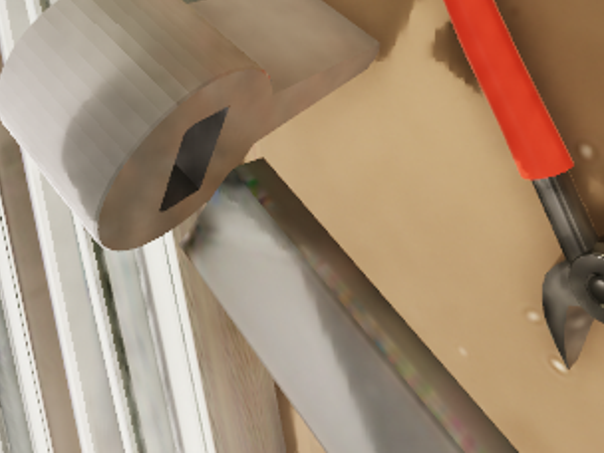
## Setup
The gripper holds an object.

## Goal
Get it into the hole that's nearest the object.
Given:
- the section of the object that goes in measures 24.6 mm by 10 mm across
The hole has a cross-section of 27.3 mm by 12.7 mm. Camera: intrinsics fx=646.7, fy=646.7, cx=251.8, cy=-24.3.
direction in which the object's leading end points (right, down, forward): [-0.63, -0.59, 0.50]
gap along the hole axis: 10 mm
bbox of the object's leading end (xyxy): [179, 156, 258, 245]

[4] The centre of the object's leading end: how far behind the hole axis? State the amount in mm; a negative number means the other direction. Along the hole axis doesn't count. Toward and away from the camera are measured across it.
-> 1
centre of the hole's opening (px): [193, 161]

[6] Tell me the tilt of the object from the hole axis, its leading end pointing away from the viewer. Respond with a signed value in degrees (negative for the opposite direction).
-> 0
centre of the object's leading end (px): [218, 202]
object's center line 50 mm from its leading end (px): [396, 429]

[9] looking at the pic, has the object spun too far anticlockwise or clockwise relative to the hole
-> clockwise

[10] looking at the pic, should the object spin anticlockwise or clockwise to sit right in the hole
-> anticlockwise
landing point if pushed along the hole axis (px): [187, 169]
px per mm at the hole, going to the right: 4.8
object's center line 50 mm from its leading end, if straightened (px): [414, 407]
